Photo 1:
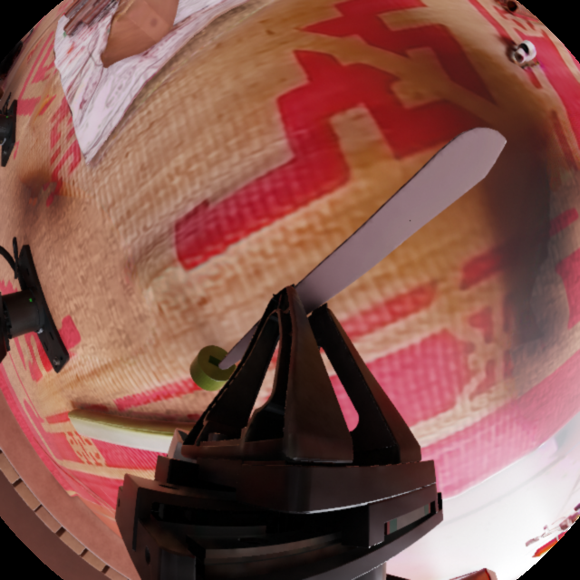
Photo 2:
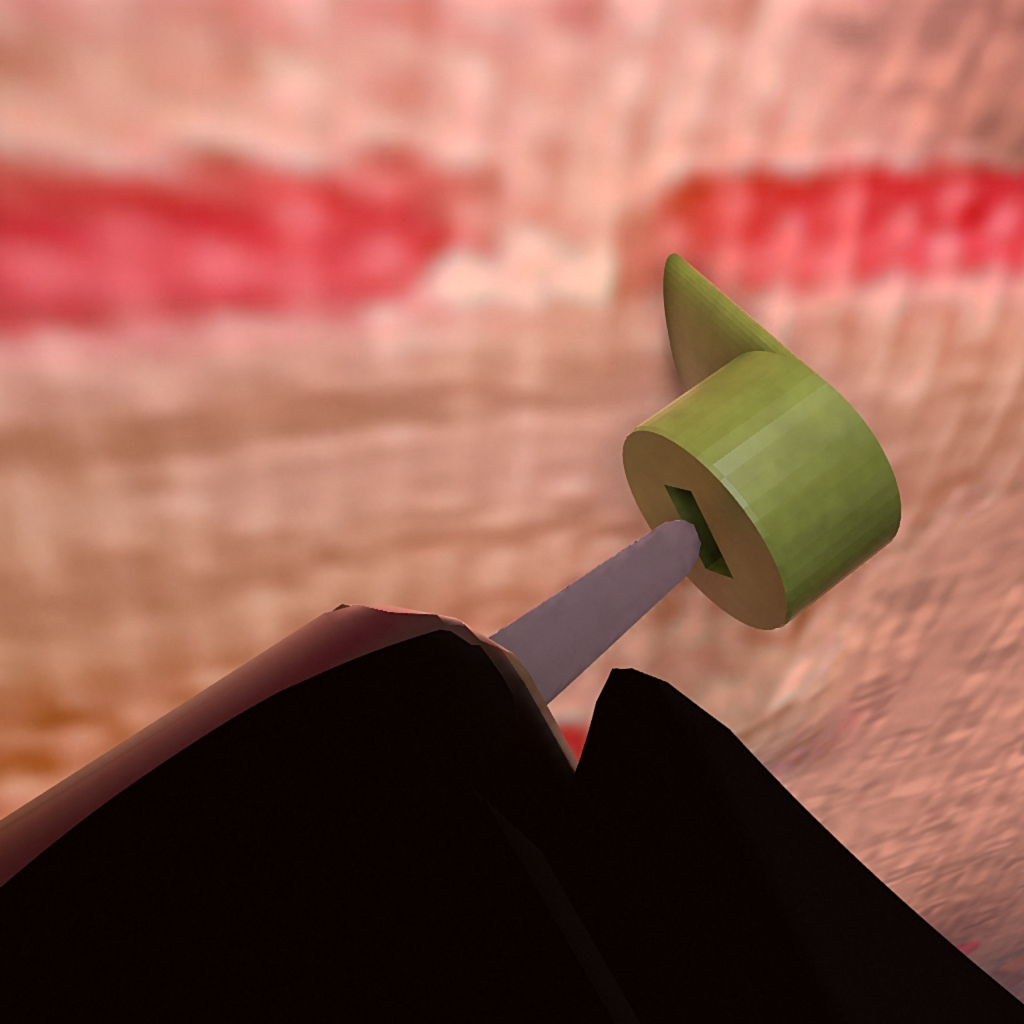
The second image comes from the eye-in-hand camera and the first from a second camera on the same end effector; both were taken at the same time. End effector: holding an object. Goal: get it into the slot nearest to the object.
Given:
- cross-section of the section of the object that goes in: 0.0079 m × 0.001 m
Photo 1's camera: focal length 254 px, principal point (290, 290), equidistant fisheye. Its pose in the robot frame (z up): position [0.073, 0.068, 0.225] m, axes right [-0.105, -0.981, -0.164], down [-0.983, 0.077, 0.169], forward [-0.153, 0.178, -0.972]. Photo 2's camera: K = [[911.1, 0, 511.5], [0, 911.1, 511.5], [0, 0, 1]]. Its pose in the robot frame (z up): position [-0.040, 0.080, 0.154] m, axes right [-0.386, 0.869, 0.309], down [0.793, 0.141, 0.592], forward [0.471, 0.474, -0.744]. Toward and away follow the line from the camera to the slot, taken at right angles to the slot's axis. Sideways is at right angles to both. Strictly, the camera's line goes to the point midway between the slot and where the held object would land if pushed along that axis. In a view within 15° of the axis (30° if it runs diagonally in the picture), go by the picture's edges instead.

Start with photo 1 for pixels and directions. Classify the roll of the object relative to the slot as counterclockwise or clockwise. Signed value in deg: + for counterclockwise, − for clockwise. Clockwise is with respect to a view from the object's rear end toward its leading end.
+6

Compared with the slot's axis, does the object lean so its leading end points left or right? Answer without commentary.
left

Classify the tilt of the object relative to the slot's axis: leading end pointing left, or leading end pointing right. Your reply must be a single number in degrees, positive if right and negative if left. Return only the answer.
-5

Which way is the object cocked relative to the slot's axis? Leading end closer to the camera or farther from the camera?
farther

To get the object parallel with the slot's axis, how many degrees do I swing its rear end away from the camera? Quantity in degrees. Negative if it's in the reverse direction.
+4

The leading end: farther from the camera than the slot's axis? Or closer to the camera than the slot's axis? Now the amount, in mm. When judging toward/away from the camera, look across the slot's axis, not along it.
closer, 3.4 mm
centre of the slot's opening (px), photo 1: (217, 362)
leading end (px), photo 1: (220, 368)
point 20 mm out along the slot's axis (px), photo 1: (230, 347)
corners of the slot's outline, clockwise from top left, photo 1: (210, 355), (226, 363), (224, 370), (207, 361)
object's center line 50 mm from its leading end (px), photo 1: (263, 334)
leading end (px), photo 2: (697, 532)
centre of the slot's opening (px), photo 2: (698, 531)
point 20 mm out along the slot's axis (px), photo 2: (563, 631)
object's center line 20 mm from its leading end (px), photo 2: (558, 634)
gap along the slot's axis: 2.1 mm
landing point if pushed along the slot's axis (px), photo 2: (712, 521)
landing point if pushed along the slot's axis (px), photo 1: (219, 369)
